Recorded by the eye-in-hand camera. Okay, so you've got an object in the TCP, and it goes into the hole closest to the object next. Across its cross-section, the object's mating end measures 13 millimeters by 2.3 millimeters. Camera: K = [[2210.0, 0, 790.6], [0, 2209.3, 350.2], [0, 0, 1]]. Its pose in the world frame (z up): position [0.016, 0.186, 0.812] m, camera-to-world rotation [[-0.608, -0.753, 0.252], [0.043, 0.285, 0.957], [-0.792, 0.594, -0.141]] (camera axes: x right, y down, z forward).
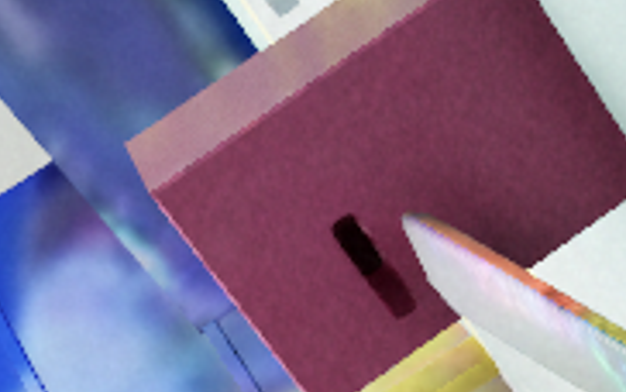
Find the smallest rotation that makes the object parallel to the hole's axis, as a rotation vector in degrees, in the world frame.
[-5, 4, 3]
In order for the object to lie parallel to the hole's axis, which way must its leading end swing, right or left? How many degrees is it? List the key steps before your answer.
Leading end at (422, 249)
50 mm back along its center line: (597, 355)
If it were straight, that would be at (534, 370)
The difference has a component of 65.1 px right
At about 10.11 px/mm, that's 65.1 / 10.11 = 6.4 mm
Its tail end leans asin(6.4 / 50) = 7° that way, so its leading end points left
So: 7 degrees right
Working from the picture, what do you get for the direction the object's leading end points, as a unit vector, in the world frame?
[0.69, 0.72, 0.12]
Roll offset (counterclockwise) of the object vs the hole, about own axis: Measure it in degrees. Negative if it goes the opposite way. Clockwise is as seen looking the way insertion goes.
-9
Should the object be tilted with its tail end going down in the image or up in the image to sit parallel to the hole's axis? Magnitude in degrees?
1 degree down
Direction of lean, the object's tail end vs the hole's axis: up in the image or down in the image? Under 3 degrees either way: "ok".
ok
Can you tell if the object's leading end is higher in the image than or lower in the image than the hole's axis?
higher
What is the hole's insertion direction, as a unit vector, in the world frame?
[0.65, 0.76, 0.00]
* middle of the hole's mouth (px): (375, 266)
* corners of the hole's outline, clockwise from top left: (327, 227), (352, 209), (421, 305), (396, 322)
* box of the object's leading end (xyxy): [400, 209, 444, 289]
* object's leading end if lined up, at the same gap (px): (379, 272)
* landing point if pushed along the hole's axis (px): (417, 244)
